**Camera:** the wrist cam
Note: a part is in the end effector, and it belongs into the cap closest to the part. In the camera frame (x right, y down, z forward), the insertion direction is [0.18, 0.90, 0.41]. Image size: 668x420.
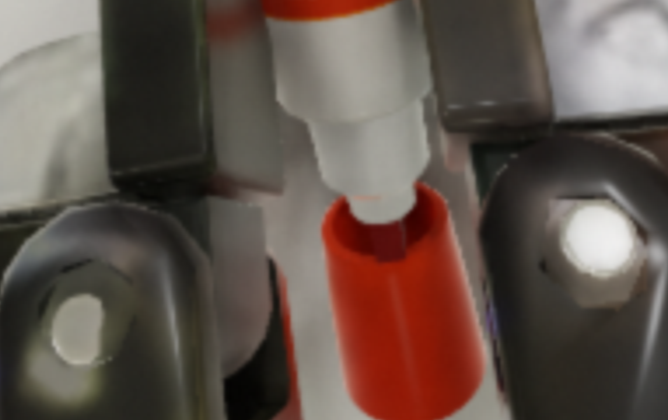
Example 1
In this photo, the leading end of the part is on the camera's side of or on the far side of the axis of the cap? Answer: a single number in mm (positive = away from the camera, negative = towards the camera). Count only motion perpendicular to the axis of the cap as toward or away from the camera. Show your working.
Leading end at [391, 252], cap at [383, 217]
Gap along the axis ≈ 0.4 mm
Pushed straight in, it lands at [392, 255]
Its miss has a component of 38.9 px towards the camera
Scale that way ≈ 6.11 px/mm
Offset = 38.9 / 6.11 = 6.4 mm
Final answer: -6.4
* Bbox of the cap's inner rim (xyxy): [332, 184, 435, 255]
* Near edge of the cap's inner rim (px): [391, 253]
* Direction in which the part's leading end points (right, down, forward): [0.18, 0.92, 0.36]
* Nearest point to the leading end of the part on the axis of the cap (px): [383, 214]
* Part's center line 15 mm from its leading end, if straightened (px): [367, 136]
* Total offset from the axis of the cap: 6.4 mm
